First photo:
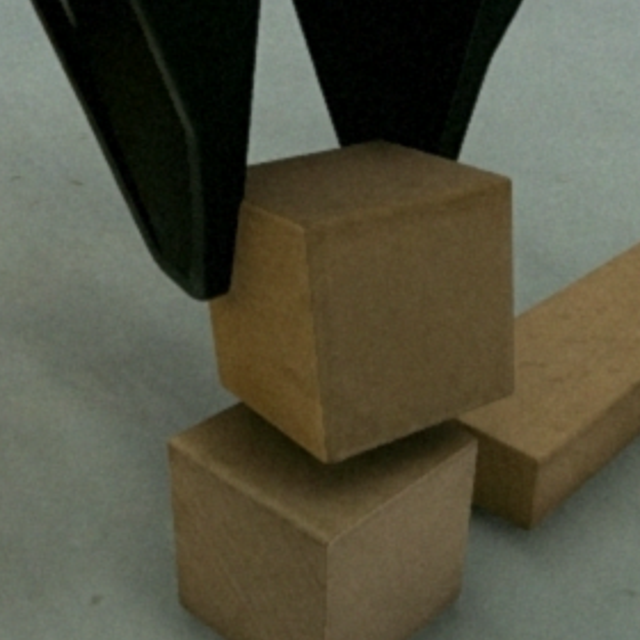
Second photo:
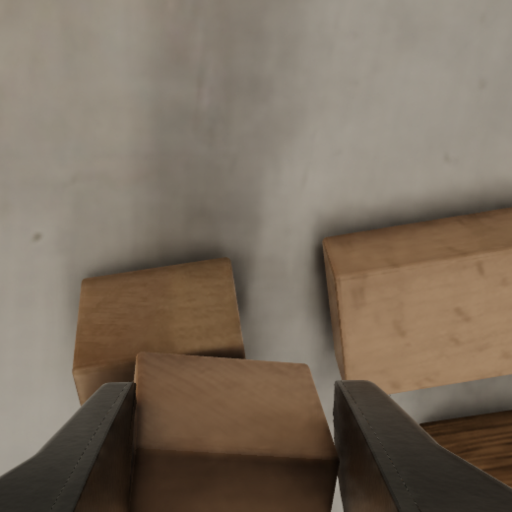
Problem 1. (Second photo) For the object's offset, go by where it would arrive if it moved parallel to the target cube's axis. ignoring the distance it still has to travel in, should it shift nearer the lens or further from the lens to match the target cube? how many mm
further from the lens, 1 mm
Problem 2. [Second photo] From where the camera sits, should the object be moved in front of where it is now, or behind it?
behind
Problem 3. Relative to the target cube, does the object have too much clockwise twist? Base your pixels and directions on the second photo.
Yes.
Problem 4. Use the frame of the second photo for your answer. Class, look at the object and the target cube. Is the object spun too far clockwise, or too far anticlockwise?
clockwise
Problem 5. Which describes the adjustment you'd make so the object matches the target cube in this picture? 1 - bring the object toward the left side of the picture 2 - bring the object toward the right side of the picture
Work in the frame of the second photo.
1
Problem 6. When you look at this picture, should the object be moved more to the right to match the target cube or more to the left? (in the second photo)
left
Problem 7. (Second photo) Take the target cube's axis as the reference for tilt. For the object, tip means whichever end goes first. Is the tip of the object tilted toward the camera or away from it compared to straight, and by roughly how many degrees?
Away from the camera, 9.6°
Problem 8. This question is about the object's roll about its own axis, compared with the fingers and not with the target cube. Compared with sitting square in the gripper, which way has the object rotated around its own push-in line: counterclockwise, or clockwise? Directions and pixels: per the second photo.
It has rotated clockwise, by 8.4 degrees.
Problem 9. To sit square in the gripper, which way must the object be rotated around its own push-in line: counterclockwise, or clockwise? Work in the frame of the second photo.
It must be rotated counterclockwise, by 8.4 degrees.
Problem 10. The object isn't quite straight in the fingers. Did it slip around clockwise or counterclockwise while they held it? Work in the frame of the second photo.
It slipped around clockwise, 8.4 degrees.
